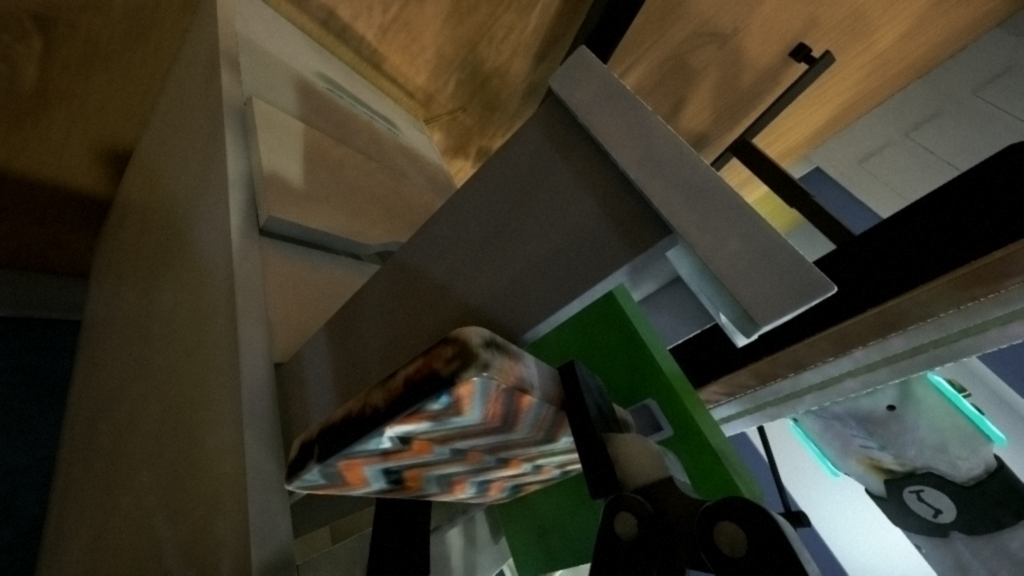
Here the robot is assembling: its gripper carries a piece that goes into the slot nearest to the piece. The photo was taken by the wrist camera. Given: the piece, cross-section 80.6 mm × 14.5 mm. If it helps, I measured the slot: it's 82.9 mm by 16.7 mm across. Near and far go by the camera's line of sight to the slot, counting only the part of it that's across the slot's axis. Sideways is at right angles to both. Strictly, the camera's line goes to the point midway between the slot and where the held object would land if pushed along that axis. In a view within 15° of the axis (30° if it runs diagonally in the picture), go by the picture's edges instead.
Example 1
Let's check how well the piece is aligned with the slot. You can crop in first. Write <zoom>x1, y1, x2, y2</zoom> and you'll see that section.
<zoom>170, 66, 680, 576</zoom>
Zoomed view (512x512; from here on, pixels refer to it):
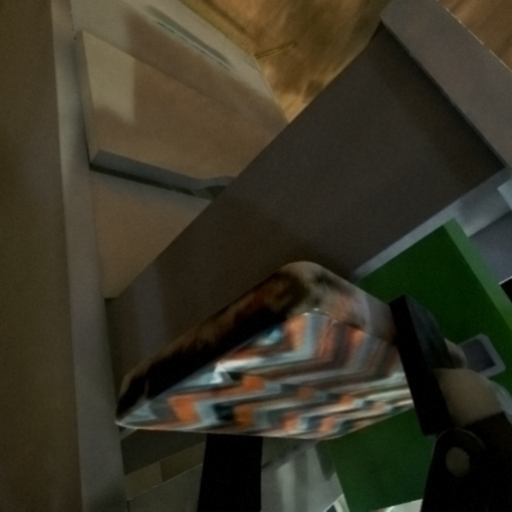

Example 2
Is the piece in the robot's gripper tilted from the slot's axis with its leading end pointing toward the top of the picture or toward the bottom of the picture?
down

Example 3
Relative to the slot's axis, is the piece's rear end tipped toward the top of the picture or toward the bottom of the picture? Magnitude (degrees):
19° up

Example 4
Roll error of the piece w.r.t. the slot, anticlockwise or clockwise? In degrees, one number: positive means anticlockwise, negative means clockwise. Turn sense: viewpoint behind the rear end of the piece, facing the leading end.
0

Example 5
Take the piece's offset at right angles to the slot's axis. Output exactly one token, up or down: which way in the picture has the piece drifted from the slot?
up

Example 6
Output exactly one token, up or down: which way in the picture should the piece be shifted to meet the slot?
down

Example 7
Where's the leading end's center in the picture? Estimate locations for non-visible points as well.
[394, 396]

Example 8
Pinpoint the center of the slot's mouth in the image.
[421, 383]

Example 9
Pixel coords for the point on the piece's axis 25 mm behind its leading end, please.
[364, 389]

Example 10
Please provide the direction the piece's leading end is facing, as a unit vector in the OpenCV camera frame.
[0.60, 0.46, 0.65]

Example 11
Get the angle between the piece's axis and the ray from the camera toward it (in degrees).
30

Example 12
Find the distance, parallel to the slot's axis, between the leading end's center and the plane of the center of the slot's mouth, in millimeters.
28 mm

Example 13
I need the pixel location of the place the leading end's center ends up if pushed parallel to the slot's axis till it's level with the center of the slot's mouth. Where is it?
[421, 380]

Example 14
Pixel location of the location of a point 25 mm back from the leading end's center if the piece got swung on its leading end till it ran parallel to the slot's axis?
[363, 415]
